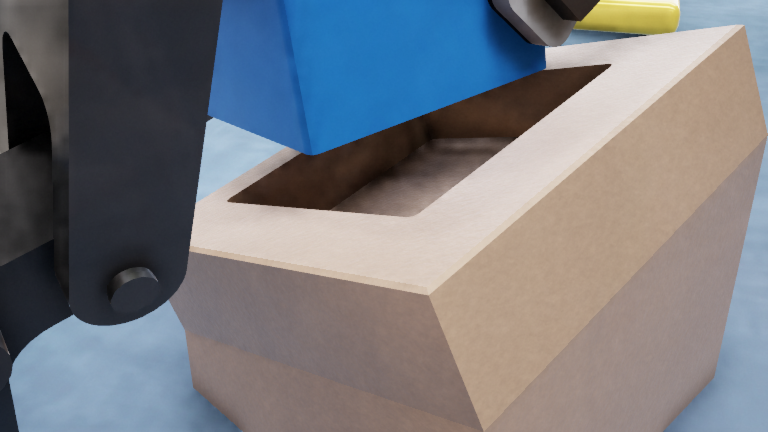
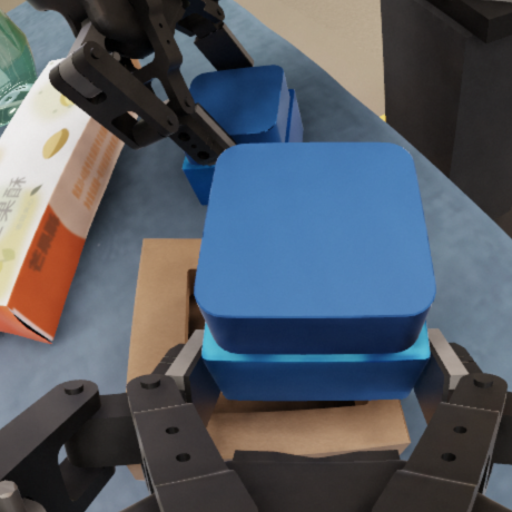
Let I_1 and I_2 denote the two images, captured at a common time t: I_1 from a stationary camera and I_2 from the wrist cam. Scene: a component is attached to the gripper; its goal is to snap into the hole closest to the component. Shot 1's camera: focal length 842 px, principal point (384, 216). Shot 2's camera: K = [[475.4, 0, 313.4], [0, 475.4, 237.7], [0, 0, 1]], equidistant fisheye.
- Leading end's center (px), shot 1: (355, 85)
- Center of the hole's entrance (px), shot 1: (411, 135)
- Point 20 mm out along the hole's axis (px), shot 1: (380, 52)
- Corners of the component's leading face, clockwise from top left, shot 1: (176, 103), (383, 38), (549, 67), (312, 157)
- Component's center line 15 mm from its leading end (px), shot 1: (344, 22)
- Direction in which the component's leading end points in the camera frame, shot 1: [0.14, 0.90, 0.42]
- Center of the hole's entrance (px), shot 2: (270, 333)
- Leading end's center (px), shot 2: (316, 318)
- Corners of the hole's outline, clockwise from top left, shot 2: (187, 268), (338, 268), (370, 404), (184, 413)
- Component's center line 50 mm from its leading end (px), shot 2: (314, 237)
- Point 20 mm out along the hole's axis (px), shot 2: (274, 301)
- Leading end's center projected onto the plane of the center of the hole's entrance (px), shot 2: (311, 336)
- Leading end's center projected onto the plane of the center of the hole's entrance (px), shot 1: (373, 132)

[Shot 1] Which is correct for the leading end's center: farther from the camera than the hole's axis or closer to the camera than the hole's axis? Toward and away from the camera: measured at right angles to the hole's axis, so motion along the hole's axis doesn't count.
Farther

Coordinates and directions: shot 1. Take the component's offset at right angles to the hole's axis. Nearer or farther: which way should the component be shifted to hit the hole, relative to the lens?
Nearer

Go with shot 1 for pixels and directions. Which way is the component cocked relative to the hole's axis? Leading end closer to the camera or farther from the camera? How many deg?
Farther, 3.4 degrees

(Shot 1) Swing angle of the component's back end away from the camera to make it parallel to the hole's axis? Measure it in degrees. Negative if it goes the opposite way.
3.4

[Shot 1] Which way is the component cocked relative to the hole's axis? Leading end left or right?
Left

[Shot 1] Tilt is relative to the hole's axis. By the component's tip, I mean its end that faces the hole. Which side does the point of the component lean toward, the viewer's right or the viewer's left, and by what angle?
The viewer's left, 12.5°

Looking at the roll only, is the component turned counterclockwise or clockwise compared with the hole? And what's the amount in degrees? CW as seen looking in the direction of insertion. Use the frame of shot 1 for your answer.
Clockwise, 7.6 degrees

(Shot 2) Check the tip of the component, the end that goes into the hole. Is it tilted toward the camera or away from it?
Away from it

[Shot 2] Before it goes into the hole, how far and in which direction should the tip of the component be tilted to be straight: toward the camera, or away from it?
10.4° toward the camera
